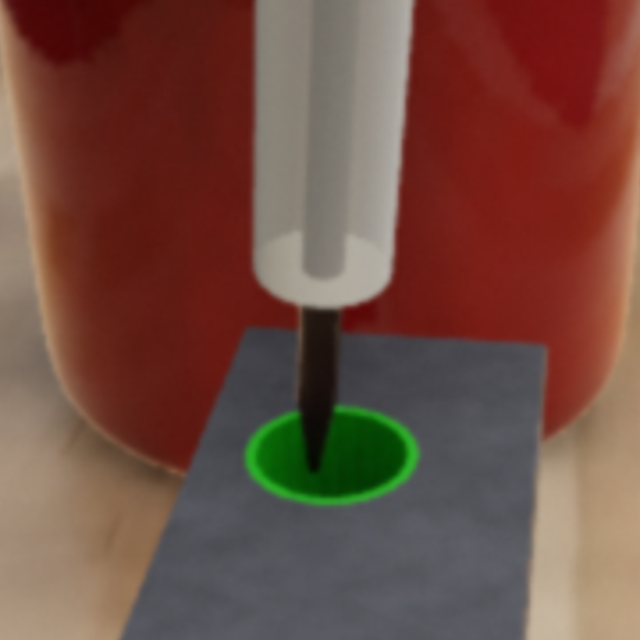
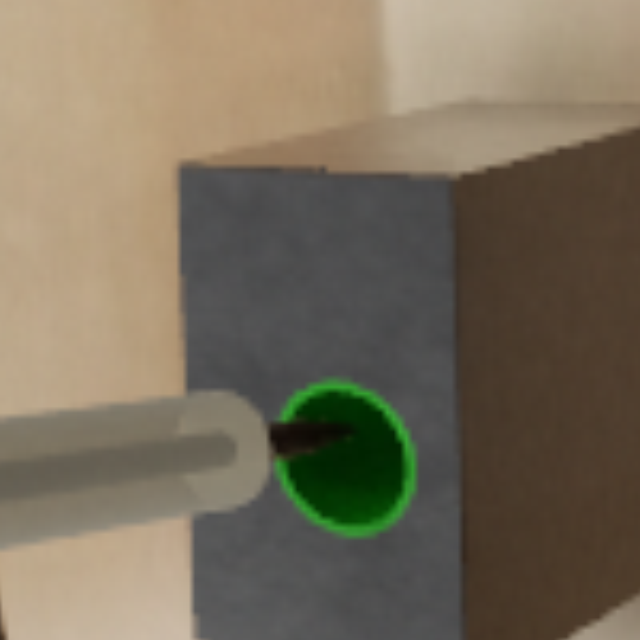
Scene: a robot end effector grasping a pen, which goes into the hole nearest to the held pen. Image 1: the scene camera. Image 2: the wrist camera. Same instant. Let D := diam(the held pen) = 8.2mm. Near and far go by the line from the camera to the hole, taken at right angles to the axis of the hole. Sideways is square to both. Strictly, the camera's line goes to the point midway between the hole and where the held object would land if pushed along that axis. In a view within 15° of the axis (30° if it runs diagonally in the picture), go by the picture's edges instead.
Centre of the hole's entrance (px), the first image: x=331, y=453
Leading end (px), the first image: x=313, y=469
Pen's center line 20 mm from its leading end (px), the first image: x=326, y=209
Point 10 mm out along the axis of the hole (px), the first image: x=328, y=323
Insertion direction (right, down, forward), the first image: [0.02, 0.82, 0.58]
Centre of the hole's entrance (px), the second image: x=343, y=458
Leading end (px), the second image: x=351, y=429
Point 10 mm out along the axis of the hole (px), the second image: x=274, y=487
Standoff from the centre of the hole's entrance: 0.2 mm
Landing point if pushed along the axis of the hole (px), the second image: x=352, y=429
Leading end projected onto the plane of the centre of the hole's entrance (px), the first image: x=313, y=471
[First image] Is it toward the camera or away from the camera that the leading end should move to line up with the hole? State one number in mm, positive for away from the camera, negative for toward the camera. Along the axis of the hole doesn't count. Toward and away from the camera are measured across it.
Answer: 2.1
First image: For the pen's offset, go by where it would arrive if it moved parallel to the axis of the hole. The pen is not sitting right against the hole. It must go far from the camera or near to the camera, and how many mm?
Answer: Far from the camera, by 2.1 mm.
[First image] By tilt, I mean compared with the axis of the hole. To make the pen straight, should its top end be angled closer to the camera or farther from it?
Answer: It should be angled farther from the camera.
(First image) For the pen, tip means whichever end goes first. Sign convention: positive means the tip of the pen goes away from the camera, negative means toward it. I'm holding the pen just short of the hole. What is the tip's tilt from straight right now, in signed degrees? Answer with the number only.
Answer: 7
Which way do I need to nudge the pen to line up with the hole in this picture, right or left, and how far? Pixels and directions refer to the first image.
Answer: Right, 1.3 mm
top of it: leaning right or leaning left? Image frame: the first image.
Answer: right
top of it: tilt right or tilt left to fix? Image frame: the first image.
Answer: left
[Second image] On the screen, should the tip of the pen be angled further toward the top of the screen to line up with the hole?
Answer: Yes
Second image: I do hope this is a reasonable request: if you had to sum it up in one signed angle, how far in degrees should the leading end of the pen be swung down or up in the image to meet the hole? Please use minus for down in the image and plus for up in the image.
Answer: +8°
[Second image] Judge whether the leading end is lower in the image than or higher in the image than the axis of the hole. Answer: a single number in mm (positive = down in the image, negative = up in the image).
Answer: -1.7
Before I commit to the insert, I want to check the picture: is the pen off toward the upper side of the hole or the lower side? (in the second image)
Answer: It's off toward the upper side in the picture.
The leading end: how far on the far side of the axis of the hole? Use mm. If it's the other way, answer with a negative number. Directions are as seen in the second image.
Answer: -1.8
